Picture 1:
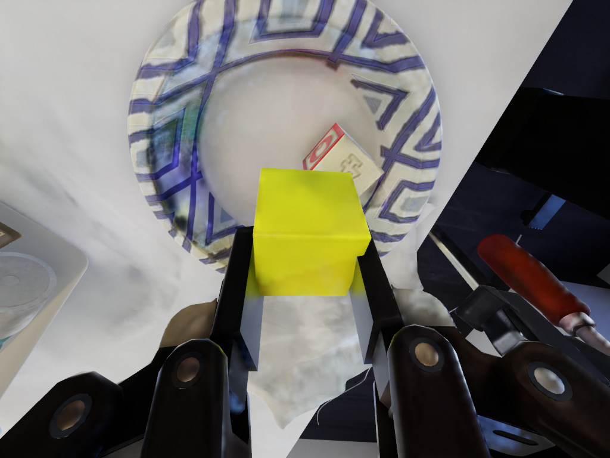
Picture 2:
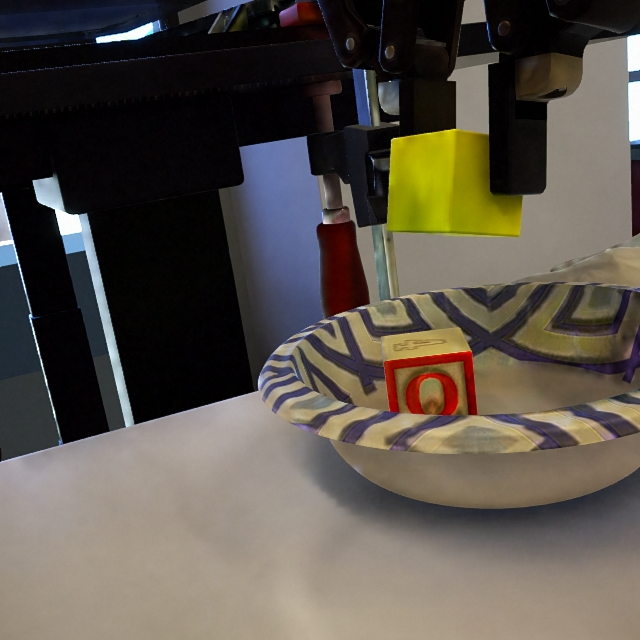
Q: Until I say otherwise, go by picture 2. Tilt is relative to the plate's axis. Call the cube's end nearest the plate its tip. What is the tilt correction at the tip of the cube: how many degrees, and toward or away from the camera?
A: 11.3° away from the camera
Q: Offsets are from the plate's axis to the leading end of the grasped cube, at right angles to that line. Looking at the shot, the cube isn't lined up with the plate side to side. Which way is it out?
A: Left
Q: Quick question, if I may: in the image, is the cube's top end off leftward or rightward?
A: It is off 8.2° rightward.
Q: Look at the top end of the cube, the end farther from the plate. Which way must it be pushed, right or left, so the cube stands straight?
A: Left
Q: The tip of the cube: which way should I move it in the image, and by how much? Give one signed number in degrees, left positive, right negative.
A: -8.2°
